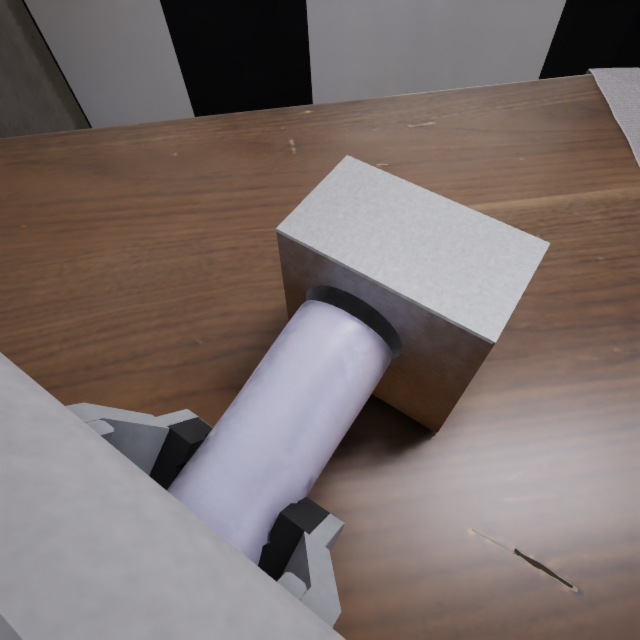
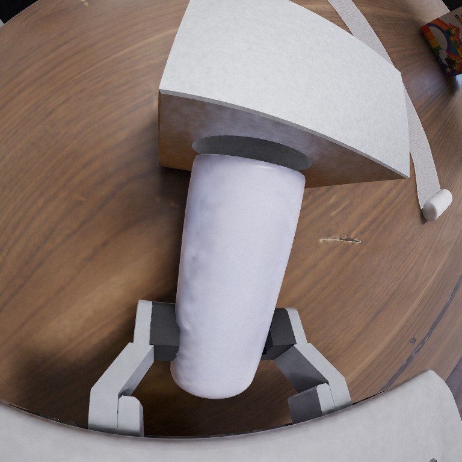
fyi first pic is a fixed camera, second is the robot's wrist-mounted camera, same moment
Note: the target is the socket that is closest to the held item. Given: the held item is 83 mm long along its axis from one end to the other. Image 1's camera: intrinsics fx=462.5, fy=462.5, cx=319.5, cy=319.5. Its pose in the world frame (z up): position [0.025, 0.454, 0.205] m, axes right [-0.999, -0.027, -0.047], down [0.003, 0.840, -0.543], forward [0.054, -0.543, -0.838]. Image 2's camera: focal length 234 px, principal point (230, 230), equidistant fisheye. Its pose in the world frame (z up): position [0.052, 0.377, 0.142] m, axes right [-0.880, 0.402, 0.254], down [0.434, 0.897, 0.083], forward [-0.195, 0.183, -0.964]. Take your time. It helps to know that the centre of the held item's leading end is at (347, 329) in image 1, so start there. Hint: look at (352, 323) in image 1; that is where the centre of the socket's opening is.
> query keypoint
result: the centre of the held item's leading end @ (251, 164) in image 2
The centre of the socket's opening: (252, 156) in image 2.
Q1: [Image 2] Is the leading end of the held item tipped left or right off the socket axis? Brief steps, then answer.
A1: Leading end at (251, 164)
50 mm back along its center line: (224, 310)
If it were straight, that would be at (229, 321)
The difference has a component of 6.1 px left
At about 2.96 px/mm, that's 6.1 / 2.96 = 2.1 mm
Its back end leans asin(2.1 / 50) = 2° that way, so its leading end points right
Answer: right

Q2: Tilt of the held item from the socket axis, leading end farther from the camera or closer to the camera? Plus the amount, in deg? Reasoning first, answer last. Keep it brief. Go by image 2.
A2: If it were straight, the held item would be seen about 76° from end-on
It's seen about 84° from end-on
Its back end leans 84 - 76 = 8° farther from the camera, so its leading end points closer to the camera
Answer: 8° closer
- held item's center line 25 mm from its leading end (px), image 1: (305, 392)
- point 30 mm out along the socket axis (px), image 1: (299, 393)
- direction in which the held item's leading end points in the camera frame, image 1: [0.55, -0.78, 0.30]
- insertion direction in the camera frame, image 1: [0.56, -0.71, 0.43]
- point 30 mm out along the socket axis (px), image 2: (239, 253)
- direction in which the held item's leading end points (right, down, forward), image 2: [0.17, -0.97, -0.19]
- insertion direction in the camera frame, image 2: [0.14, -0.99, -0.05]
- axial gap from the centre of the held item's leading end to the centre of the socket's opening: 2.7 mm
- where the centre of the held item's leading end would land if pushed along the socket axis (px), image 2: (252, 156)
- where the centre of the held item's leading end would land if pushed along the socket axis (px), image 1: (352, 323)
